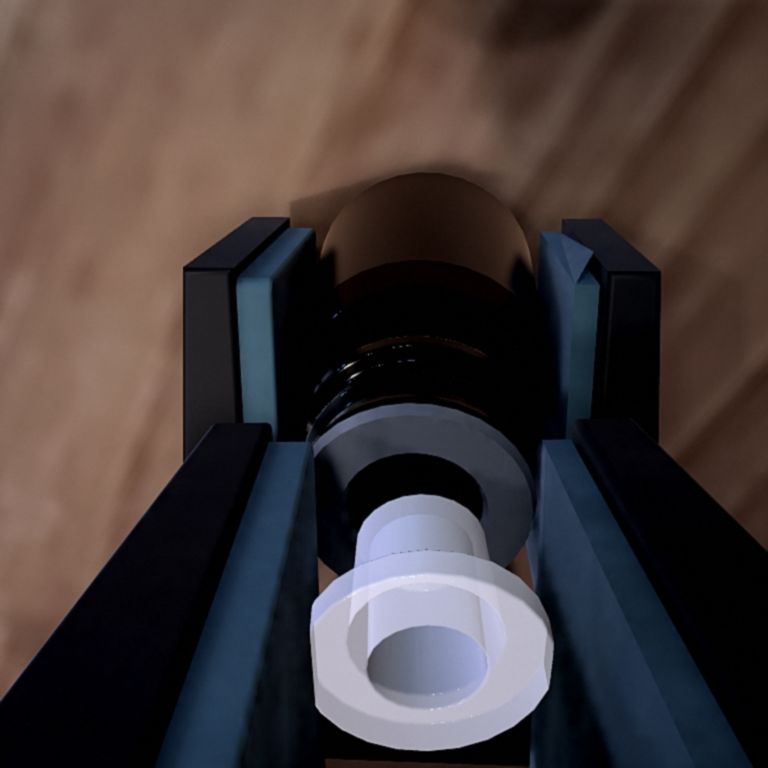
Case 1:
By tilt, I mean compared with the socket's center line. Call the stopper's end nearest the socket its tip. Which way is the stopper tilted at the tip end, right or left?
Left
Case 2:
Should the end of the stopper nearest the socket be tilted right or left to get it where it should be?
right
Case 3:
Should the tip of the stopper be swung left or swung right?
It should be swung right.
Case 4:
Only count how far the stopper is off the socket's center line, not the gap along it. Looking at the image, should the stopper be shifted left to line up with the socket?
Yes
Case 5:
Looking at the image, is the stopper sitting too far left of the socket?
No
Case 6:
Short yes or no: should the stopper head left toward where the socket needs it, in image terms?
Yes
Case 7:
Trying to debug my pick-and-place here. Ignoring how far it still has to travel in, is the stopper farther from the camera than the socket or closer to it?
Farther
